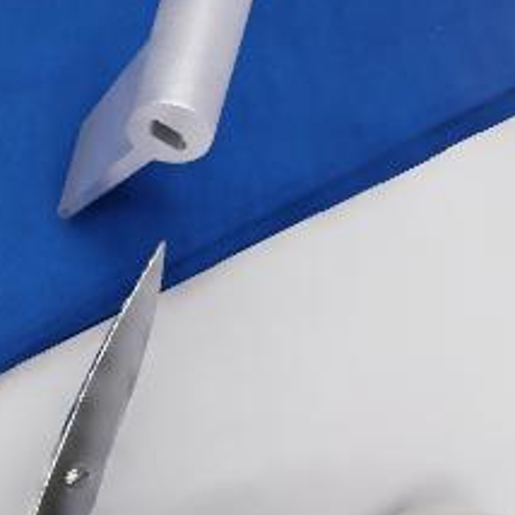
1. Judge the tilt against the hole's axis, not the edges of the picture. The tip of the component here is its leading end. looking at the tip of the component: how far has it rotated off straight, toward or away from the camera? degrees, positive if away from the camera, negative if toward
-4°
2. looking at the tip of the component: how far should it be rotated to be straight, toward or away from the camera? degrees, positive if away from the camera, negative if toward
+4°
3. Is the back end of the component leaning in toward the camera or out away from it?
away
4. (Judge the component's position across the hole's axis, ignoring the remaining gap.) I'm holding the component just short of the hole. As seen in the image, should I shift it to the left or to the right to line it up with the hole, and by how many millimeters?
To the left, 4.8 mm
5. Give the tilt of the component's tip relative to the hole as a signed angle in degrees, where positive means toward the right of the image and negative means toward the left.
+5°
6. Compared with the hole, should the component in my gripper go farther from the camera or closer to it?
It should go farther from the camera.
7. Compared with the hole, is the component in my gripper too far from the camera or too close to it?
It's too close to the camera.
